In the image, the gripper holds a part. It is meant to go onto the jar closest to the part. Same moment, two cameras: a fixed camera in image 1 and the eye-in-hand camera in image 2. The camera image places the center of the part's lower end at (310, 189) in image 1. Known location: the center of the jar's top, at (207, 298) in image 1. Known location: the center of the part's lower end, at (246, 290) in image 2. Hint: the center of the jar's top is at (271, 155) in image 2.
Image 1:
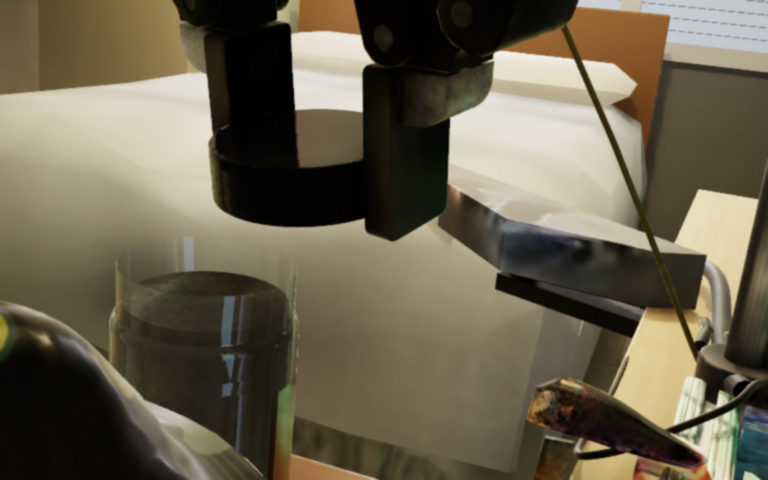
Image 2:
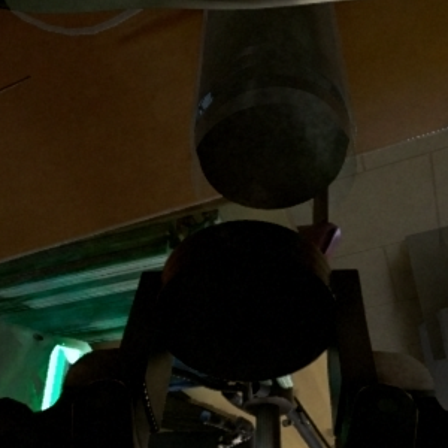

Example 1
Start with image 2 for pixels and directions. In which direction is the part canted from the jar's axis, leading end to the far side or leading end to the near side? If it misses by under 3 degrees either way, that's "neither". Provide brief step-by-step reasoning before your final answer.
If it were straight, the part would be seen about 52° from end-on
It's seen about 42° from end-on
Its tail end leans 52 - 42 = 10° to the near side, so its leading end points to the far side
Answer: Far side
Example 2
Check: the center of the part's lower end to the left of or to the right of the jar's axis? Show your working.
Leading end at (246, 290), jar at (271, 155)
Gap along the axis ≈ 23.9 mm
Pushed straight on, it lands at (246, 225)
Its miss has a component of 25.3 px left
Scale that way ≈ 3.75 px/mm
Offset = 25.3 / 3.75 = 6.7 mm
Answer: Left
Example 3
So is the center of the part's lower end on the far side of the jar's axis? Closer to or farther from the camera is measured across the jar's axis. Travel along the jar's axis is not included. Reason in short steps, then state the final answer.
Image 2: leading end at (246, 290), jar at (271, 155)
Image 1: leading end at (310, 189), jar at (207, 298)
Let g be the gap along the axis, d the offset away from image 2's camera, and s the offset to the right in image 2
s ≈ -6.7 mm
In image 2 it looks 33.3 mm out along the axis: 0.61 g + 0.79 d + 0.03 s = 33.3
In image 1 it looks 25.9 mm out along the axis: 0.93 g + 0.24 d + 0.28 s = 25.9
Solving: g = 23.6 mm, d = 24.2 mm
Answer: Yes
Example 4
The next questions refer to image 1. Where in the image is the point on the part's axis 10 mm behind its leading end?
(308, 148)
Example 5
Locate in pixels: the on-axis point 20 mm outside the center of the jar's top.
(210, 213)
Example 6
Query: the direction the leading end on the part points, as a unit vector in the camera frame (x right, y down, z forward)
[0.02, 0.91, 0.42]
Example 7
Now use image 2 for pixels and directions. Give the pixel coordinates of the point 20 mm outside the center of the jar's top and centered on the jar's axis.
(273, 211)
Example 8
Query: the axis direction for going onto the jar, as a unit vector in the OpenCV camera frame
[0.04, -0.81, 0.58]
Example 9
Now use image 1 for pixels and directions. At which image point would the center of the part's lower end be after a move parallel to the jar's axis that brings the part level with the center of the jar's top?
(303, 285)
